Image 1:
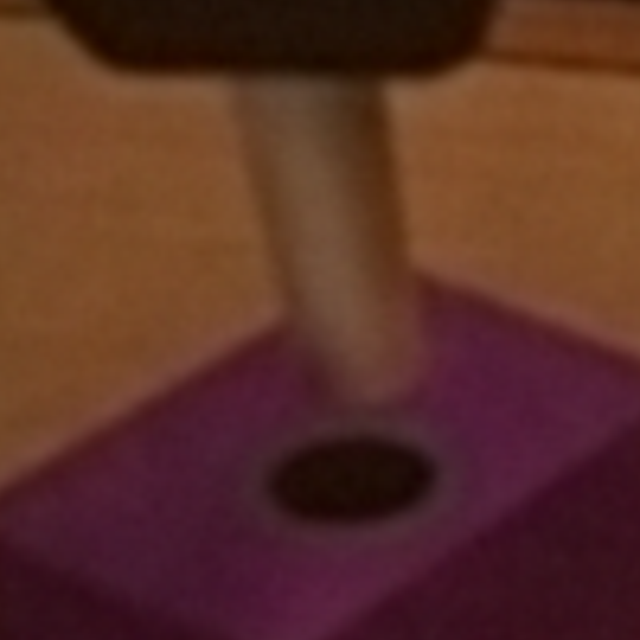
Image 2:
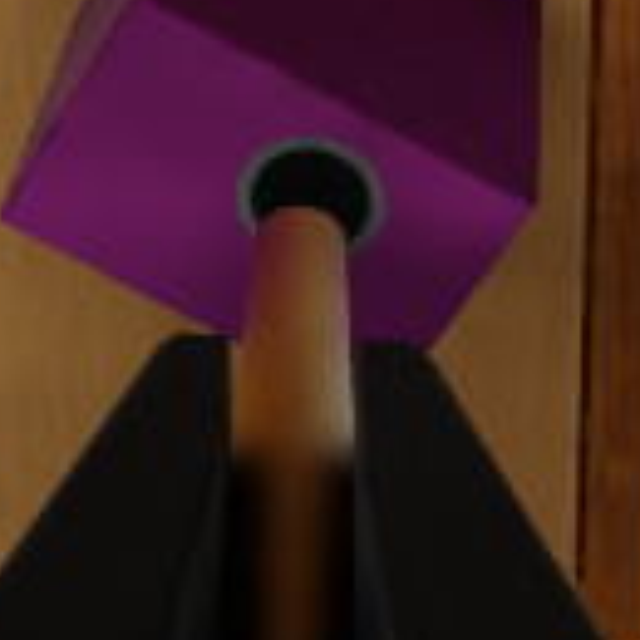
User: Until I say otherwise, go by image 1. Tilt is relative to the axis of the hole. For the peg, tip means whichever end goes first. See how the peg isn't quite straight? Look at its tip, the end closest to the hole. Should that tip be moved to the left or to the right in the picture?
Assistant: Left
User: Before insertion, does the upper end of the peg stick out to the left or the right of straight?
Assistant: left
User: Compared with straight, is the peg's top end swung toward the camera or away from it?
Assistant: The top end is swung toward the camera.
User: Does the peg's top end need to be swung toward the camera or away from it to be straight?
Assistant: The top end needs to be swung away from the camera.
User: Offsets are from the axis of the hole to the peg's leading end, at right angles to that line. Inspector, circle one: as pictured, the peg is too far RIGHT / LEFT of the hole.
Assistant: Right
